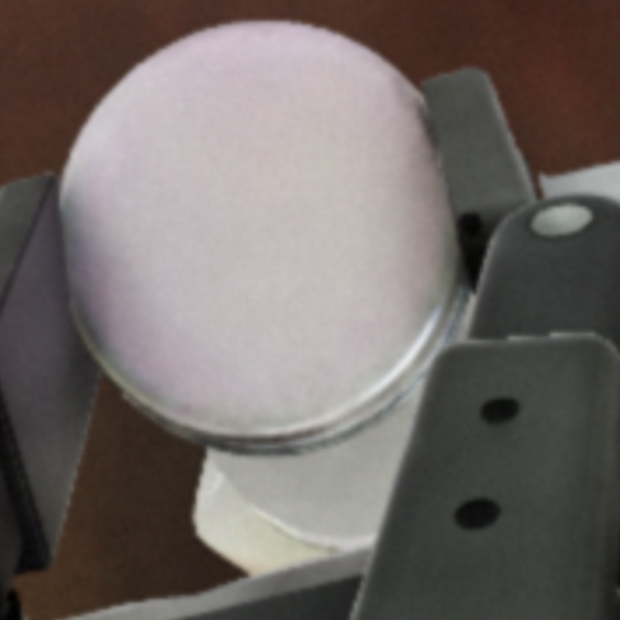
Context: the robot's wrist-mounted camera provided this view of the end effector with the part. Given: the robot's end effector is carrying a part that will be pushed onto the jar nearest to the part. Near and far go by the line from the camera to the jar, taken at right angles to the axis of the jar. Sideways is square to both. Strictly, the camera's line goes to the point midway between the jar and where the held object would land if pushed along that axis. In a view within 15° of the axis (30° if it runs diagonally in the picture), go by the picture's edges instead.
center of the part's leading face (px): (270, 237)
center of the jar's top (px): (344, 361)
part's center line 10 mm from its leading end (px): (254, 216)
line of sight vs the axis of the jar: 17°
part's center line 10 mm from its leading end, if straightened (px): (251, 205)

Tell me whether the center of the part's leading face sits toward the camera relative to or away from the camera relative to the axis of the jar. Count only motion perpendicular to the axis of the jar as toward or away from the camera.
away

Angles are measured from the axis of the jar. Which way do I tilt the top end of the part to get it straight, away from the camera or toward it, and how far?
Away from the camera, 7 degrees
